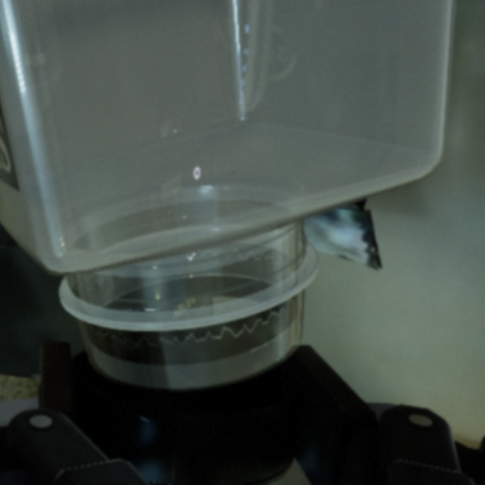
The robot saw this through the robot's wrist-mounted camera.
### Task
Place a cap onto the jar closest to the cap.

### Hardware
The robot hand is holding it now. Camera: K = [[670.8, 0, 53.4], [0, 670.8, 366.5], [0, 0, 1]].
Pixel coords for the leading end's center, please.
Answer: (182, 370)
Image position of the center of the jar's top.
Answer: (191, 337)
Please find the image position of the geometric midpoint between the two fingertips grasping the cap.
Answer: (172, 372)
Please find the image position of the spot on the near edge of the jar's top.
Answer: (198, 390)
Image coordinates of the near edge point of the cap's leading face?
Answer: (191, 414)
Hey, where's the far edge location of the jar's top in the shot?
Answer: (185, 296)
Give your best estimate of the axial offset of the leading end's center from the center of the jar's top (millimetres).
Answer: 8
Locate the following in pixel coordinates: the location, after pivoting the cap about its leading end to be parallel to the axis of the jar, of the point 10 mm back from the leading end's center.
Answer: (187, 406)
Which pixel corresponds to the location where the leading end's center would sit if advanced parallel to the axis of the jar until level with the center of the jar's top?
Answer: (178, 340)
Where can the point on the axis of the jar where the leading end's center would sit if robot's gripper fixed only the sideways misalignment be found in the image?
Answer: (194, 367)
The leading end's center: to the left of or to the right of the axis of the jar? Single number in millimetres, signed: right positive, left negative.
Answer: -3
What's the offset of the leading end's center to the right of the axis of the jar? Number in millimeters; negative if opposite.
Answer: -3
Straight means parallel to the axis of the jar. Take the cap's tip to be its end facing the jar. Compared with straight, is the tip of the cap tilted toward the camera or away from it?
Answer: The tip is tilted 10.3° away from the camera.
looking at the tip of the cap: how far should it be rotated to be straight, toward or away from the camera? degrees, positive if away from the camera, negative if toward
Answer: -10.3°
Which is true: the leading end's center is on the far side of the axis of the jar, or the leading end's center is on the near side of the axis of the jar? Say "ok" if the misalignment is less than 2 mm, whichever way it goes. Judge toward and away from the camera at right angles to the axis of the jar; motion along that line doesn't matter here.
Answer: ok
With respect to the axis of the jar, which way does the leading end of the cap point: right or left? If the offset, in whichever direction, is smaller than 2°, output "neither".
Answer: Right
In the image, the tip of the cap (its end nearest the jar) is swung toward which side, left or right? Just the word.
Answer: right
